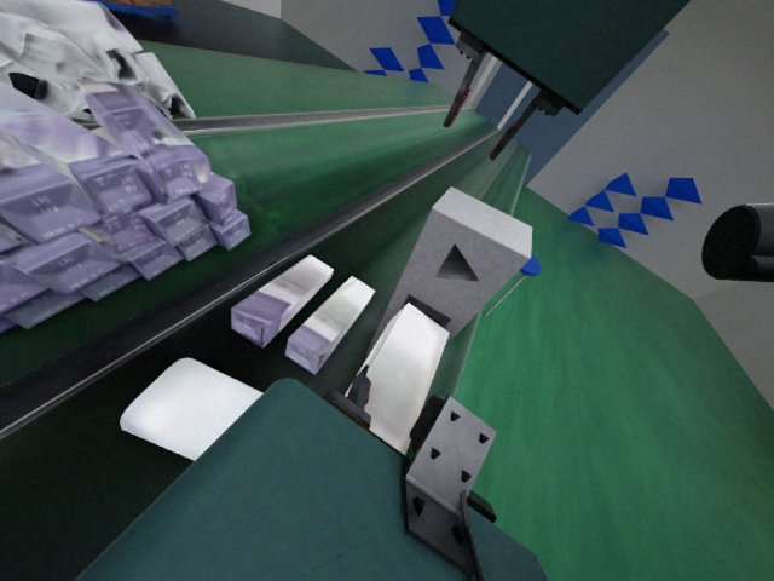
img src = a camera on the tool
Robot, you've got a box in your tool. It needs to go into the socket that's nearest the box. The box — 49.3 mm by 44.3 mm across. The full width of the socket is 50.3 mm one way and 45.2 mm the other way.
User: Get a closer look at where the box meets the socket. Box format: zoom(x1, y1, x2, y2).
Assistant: zoom(330, 270, 510, 450)
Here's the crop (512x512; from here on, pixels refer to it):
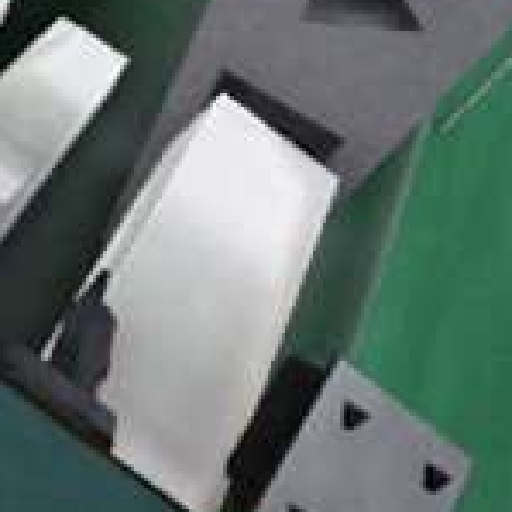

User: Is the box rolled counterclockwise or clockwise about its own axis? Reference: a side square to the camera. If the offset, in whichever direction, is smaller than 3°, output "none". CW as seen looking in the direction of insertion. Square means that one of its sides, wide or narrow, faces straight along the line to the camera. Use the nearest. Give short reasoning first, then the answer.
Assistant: Across its leading end, its midline runs from (193, 120) to (303, 201)
Square to the camera, that would run from (188, 129) to (311, 193)
So it's rolled about 16° clockwise
Answer: clockwise

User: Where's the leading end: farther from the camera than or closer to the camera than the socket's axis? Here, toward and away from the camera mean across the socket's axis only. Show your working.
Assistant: Leading end at (248, 160), socket at (258, 138)
Gap along the axis ≈ 14.7 mm
Pushed straight in, it lands at (262, 133)
Its miss has a component of 5.7 px closer to the camera
Scale that way ≈ 1.75 px/mm
Offset = 5.7 / 1.75 = 3.3 mm
Answer: closer

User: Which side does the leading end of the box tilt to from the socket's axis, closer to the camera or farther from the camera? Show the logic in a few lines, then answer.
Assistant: If it were straight, the box would be seen about 51° from end-on
It's seen about 55° from end-on
Its rear end leans 55 - 51 = 4° farther from the camera, so its leading end points closer to the camera
Answer: closer

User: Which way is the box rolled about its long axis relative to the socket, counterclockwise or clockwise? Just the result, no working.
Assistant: clockwise

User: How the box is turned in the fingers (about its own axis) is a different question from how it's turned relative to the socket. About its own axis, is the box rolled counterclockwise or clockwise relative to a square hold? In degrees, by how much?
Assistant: 3° counterclockwise
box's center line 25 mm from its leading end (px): (221, 215)
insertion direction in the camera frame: [0.45, -0.59, 0.68]
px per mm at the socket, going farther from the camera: 1.7
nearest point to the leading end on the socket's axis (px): (244, 165)
